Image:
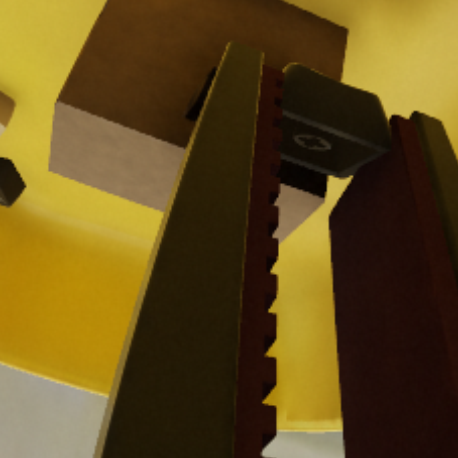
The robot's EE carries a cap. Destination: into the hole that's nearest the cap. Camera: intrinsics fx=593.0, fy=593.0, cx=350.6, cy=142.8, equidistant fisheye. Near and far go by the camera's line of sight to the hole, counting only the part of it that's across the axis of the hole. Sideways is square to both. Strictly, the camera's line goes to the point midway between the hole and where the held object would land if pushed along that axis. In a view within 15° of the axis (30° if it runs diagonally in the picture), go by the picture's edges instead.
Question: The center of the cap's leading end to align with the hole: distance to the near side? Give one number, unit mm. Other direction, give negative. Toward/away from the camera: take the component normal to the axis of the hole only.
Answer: -1.0
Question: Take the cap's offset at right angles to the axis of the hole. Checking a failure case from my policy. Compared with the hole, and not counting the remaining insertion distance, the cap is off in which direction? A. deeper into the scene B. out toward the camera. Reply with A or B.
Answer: B
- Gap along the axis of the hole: 3.8 mm
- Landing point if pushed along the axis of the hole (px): (288, 144)
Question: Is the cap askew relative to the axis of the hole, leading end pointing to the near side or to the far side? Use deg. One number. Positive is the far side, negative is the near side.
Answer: 17
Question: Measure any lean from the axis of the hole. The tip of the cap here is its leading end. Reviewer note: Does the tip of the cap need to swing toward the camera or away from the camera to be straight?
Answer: The tip needs to swing 17° toward the camera.
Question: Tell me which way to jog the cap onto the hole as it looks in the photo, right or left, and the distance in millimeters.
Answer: Left, 8.3 millimeters
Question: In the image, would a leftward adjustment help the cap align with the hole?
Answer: Yes
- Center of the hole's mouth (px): (248, 110)
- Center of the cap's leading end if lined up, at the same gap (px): (257, 97)
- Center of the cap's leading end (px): (297, 133)
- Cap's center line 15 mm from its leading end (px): (334, 106)
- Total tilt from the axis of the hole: 18°
